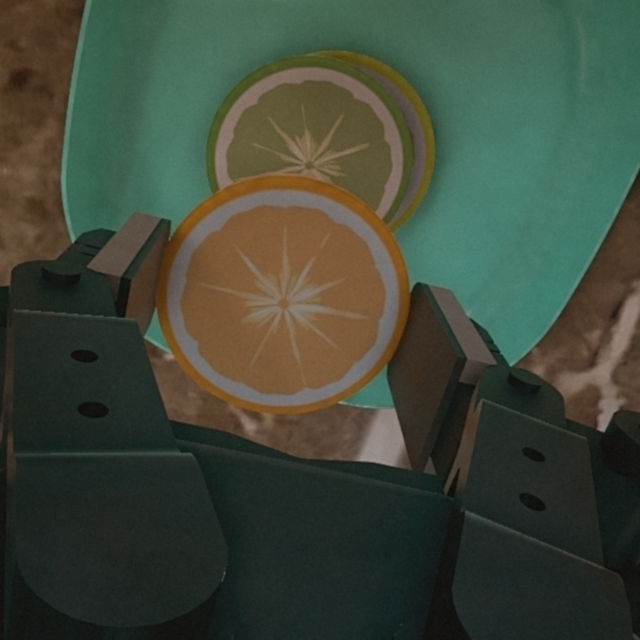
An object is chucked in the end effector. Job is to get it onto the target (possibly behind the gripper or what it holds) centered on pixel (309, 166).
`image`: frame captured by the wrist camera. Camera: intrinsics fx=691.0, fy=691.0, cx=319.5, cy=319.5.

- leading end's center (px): [283, 289]
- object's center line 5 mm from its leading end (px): [284, 298]
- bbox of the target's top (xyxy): [205, 56, 413, 261]
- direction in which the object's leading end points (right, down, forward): [-0.05, -0.38, 0.92]
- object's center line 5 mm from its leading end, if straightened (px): [283, 300]
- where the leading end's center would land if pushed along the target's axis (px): [287, 230]
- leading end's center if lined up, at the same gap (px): [310, 215]

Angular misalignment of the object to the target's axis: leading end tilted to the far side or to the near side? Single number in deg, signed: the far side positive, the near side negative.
5.4

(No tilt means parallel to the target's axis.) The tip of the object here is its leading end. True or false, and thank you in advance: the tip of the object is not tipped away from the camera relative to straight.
False

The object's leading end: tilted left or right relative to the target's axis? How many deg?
left, 1.4°

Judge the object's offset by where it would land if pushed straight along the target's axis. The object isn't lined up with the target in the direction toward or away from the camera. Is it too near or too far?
Too far
